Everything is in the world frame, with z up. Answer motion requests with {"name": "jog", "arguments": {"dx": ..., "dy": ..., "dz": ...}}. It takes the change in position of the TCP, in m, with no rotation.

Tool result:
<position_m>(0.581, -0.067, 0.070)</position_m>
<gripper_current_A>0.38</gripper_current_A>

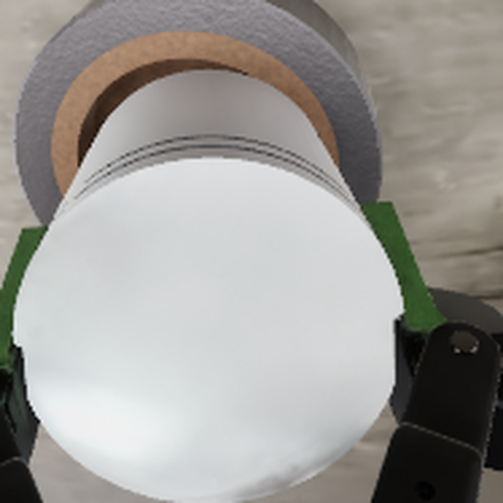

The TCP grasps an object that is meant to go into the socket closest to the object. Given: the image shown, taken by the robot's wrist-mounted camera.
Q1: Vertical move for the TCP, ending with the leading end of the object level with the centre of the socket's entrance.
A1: {"name": "jog", "arguments": {"dx": 0.000, "dy": 0.000, "dz": -0.010}}
